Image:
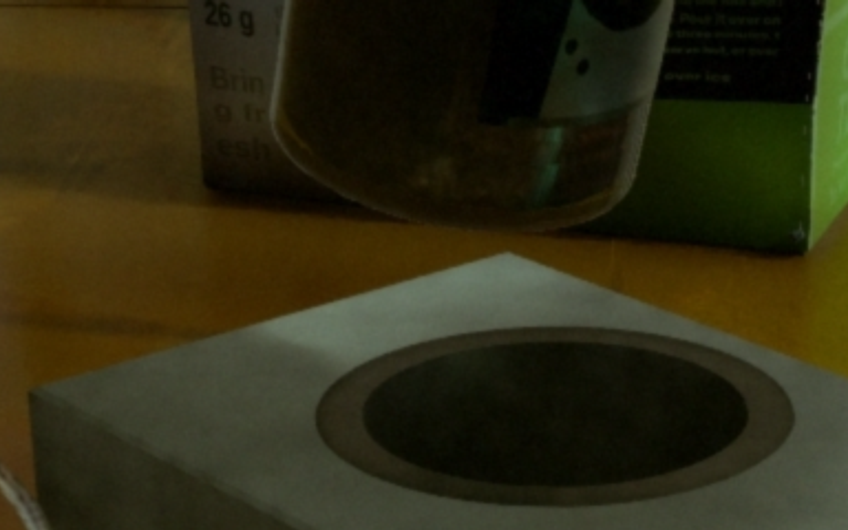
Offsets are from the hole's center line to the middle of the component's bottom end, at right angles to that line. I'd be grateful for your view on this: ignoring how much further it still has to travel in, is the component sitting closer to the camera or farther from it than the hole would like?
farther
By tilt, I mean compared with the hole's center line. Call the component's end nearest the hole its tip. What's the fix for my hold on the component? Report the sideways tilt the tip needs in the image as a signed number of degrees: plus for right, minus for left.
10.5°
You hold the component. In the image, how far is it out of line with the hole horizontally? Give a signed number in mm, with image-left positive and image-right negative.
+12.1 mm
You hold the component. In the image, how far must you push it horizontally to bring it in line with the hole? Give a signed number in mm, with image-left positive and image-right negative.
-12.1 mm
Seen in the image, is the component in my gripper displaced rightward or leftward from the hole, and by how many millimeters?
Leftward, 12.1 mm
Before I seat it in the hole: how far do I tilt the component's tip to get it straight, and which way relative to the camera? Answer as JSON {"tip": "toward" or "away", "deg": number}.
{"tip": "toward", "deg": 7.9}
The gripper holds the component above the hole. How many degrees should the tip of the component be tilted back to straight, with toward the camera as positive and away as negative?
+7.9°
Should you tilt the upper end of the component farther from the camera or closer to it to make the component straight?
farther
